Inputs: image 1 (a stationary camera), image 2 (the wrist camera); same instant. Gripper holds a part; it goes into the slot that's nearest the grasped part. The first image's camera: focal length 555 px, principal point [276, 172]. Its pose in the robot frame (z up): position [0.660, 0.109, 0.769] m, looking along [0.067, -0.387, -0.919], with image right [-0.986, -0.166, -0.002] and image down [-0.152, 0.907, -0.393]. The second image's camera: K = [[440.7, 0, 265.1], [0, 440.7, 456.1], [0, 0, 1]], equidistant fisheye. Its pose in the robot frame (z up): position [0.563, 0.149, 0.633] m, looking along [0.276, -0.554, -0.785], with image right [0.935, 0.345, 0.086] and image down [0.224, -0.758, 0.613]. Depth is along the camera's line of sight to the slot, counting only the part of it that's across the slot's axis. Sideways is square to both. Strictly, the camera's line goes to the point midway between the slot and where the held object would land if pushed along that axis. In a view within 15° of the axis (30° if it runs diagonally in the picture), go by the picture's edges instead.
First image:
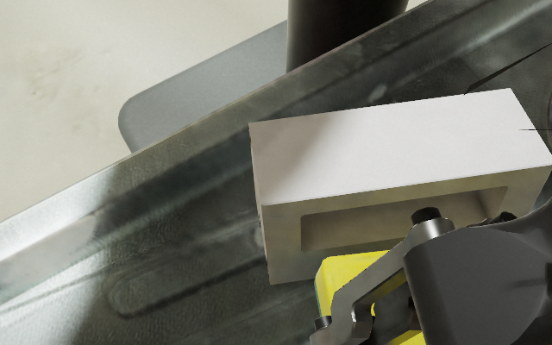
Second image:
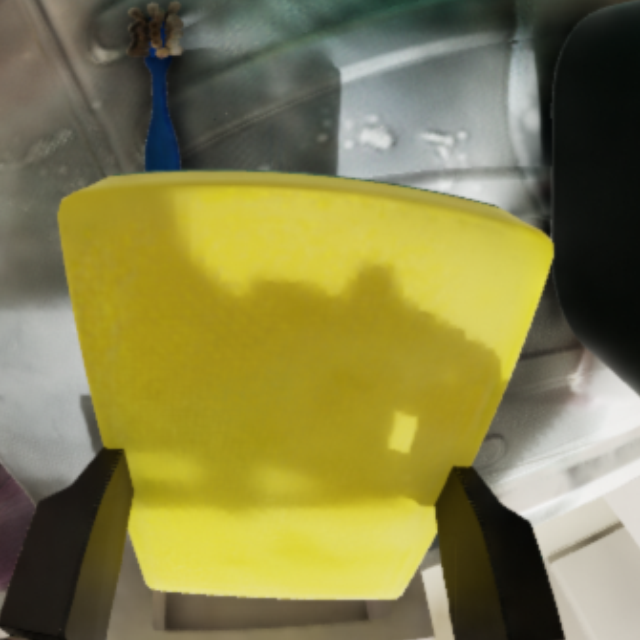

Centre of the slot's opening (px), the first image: [401, 220]
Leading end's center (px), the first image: [413, 255]
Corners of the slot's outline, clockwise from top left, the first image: [300, 215], [509, 185], [492, 224], [301, 252]
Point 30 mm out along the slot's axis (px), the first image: [423, 281]
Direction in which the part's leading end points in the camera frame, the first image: [-0.15, -0.86, 0.48]
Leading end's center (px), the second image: [275, 569]
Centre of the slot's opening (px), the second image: [273, 590]
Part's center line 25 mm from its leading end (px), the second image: [280, 523]
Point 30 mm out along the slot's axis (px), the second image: [280, 559]
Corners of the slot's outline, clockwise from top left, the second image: [154, 557], [380, 548], [393, 616], [151, 631]
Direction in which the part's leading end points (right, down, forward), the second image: [-0.04, 0.72, 0.69]
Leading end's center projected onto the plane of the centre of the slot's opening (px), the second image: [271, 585]
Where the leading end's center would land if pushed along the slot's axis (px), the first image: [401, 222]
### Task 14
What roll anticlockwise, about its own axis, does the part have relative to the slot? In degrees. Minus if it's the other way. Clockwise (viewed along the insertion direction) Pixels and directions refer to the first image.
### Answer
-6.2
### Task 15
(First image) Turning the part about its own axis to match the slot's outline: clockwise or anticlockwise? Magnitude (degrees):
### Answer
6.2° anticlockwise
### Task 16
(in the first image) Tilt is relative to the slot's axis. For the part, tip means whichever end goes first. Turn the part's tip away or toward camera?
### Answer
away
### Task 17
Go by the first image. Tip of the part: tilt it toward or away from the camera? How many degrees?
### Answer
Away, 10.3°
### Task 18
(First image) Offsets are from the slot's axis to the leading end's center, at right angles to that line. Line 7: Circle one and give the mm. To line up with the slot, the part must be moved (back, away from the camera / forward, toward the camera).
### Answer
Forward, toward the camera, 2 mm
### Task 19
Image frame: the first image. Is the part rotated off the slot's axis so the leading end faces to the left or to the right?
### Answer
Right
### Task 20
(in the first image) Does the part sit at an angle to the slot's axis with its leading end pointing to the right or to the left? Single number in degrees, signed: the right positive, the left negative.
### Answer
+3.2
